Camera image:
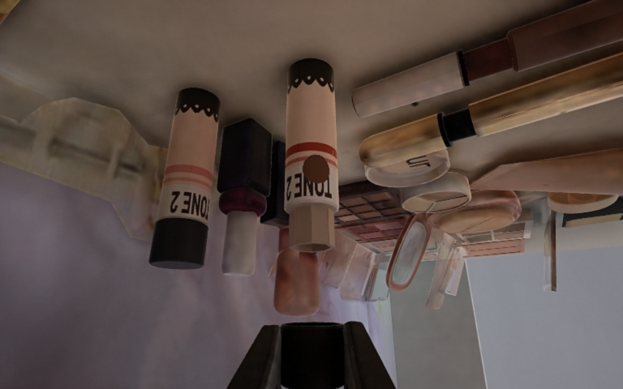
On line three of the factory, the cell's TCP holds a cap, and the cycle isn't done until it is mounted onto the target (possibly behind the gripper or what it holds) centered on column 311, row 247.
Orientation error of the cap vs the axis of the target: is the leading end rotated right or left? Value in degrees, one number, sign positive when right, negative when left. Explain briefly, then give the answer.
Leading end at (312, 324)
10 mm back along its center line: (312, 360)
If it were straight, that would be at (312, 360)
The difference has a component of 0.0 px right
At about 3.41 px/mm, that's 0.0 / 3.41 = 0.0 mm
Its tail end leans asin(0.0 / 10) = 0° that way
Answer: 0
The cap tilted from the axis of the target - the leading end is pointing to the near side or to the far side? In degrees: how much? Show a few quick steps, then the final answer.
If it were straight, the cap would be seen about 89° from end-on
It's seen about 94° from end-on
Its tail end leans 94 - 89 = 5° to the far side, so its leading end points to the near side
Answer: near side, 5 degrees
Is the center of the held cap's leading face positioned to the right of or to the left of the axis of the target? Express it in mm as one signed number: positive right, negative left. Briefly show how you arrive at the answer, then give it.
Leading end at (312, 324), target at (311, 247)
Gap along the axis ≈ 23.7 mm
Pushed straight on, it lands at (311, 246)
Its miss has a component of 0.0 px left
Scale that way ≈ 3.03 px/mm
Offset = 0.0 / 3.03 = 0.0 mm
Answer: 0.0
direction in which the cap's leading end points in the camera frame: [-0.01, -0.96, 0.29]
